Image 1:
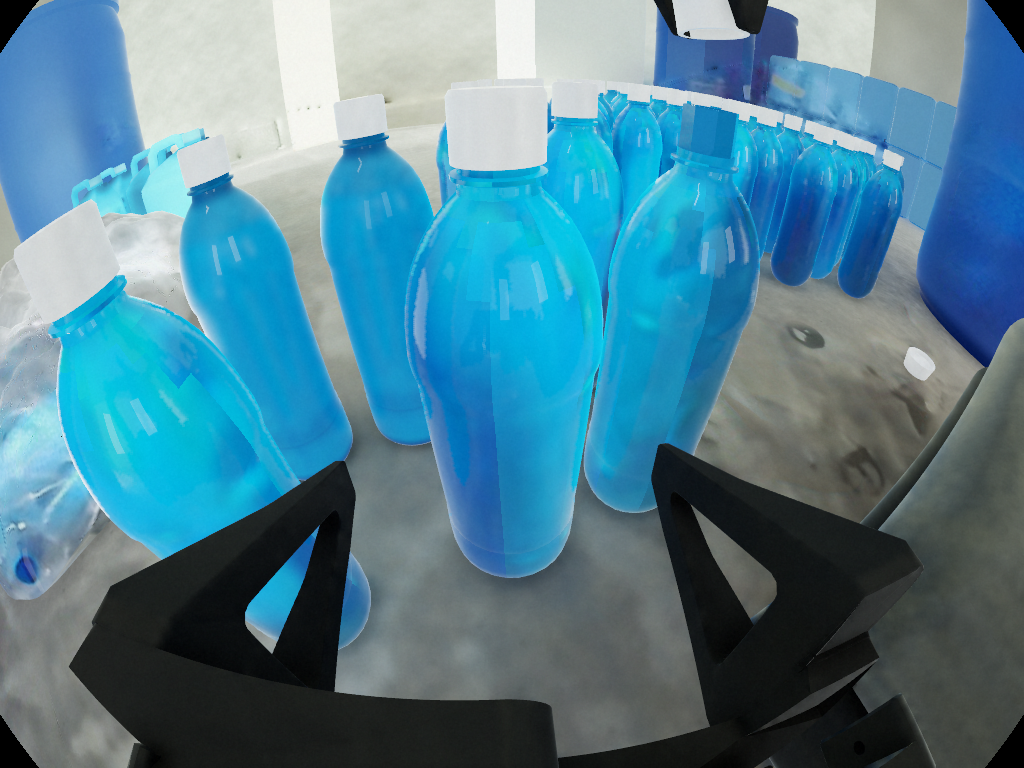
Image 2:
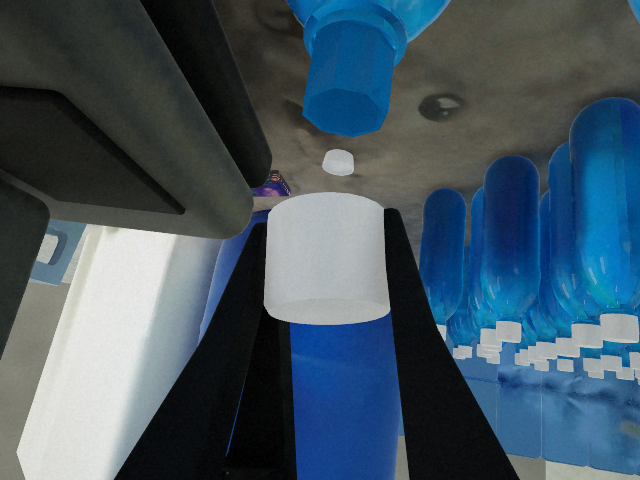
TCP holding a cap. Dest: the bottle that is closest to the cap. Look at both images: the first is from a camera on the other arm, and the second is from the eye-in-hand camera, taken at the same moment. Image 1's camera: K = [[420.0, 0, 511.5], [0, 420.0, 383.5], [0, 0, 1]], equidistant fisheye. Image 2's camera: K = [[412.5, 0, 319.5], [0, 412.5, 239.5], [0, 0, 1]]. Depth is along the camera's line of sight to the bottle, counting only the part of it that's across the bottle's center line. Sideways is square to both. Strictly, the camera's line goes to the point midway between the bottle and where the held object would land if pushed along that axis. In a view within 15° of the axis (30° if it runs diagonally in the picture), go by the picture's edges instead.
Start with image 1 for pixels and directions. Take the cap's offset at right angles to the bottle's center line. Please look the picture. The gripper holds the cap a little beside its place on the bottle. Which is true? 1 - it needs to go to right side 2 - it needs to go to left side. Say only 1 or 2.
1
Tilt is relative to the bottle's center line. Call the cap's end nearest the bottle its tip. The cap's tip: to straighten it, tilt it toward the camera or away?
Away, by 3°.
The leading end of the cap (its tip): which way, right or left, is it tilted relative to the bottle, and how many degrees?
Right, 10°
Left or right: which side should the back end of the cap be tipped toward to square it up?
Right
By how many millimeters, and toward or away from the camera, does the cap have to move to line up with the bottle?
2 mm away from the camera.
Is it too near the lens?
Yes
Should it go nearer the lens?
No
